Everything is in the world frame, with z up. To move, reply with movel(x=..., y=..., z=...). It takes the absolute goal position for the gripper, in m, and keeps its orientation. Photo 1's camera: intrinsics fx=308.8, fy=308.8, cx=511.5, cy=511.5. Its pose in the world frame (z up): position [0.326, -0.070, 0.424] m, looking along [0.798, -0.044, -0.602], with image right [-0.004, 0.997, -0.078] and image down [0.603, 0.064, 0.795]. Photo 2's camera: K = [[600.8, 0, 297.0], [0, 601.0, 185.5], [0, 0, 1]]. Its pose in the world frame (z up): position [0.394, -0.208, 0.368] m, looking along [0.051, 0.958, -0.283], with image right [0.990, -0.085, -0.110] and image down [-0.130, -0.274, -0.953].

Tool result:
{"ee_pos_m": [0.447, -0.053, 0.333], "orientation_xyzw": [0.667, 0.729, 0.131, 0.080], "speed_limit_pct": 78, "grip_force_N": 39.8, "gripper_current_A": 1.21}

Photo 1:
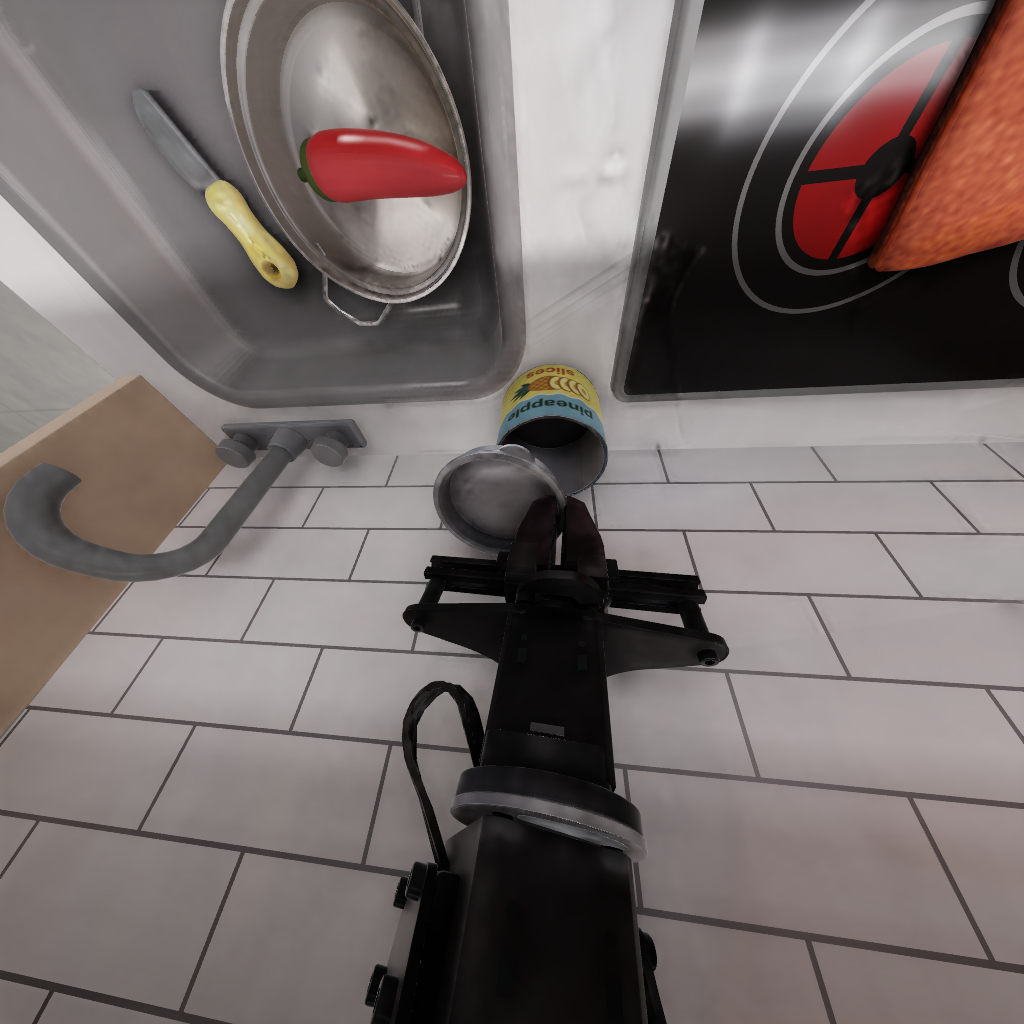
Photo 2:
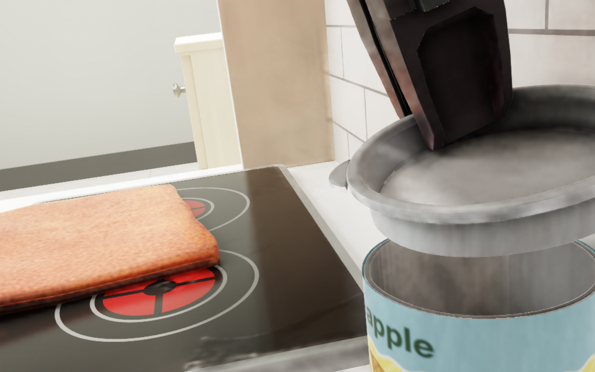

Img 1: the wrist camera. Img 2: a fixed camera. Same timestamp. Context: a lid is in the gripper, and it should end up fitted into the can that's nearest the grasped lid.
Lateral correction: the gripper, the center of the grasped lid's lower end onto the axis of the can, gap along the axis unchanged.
movel(x=0.450, y=-0.029, z=0.333)
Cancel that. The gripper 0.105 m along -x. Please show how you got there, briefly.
Now at [0.447, -0.053, 0.333]
Move by [-0.105, 0.000, 0.000]
x: 0.447 - 0.105 = 0.342
y: -0.053 + 0.000 = -0.053
z: 0.333 + 0.000 = 0.333
Final answer: movel(x=0.342, y=-0.053, z=0.333)
